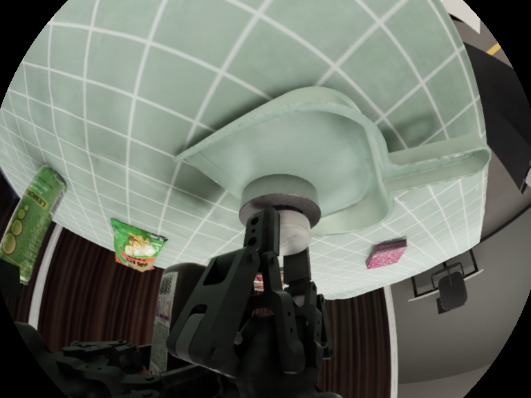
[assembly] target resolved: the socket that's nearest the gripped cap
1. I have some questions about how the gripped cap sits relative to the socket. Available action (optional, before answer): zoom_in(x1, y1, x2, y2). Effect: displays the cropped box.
zoom_in(220, 150, 340, 270)
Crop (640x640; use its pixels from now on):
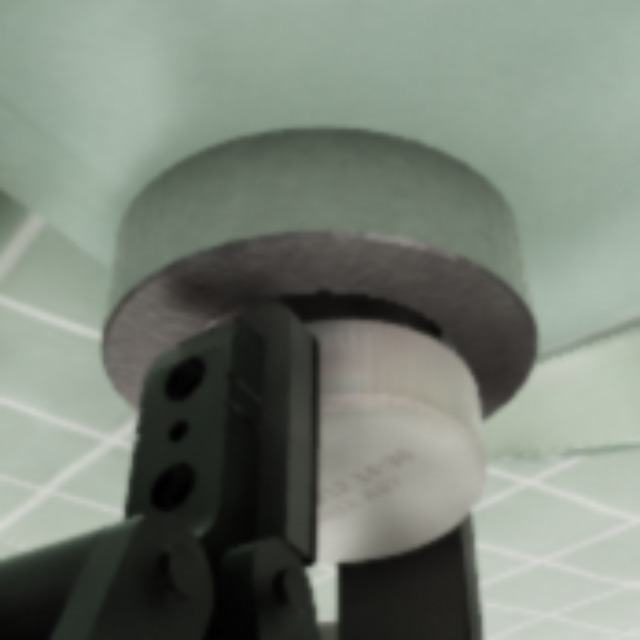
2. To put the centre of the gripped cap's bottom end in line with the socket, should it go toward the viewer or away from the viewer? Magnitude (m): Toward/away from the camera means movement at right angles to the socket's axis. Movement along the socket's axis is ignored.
0.000 m
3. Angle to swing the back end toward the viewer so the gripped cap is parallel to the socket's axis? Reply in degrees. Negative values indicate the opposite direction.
-9
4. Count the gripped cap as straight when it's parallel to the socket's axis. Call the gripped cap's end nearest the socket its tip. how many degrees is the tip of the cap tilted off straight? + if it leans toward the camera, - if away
-9°
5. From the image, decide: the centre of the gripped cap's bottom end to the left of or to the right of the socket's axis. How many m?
0.004 m right
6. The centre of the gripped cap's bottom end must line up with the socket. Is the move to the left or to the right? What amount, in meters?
0.004 m left
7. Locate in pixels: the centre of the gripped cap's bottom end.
(343, 409)
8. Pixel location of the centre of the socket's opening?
(320, 370)
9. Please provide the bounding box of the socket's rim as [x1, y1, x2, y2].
[184, 292, 455, 432]
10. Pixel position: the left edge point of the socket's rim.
(185, 373)
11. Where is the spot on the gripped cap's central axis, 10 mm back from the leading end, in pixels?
(344, 462)
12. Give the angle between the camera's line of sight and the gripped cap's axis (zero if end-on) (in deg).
52
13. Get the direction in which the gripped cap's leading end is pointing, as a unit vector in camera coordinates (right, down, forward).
[0.04, -0.69, 0.72]
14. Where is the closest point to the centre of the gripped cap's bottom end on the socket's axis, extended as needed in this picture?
(320, 411)
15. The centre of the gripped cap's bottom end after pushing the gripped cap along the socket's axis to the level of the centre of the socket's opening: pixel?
(342, 369)
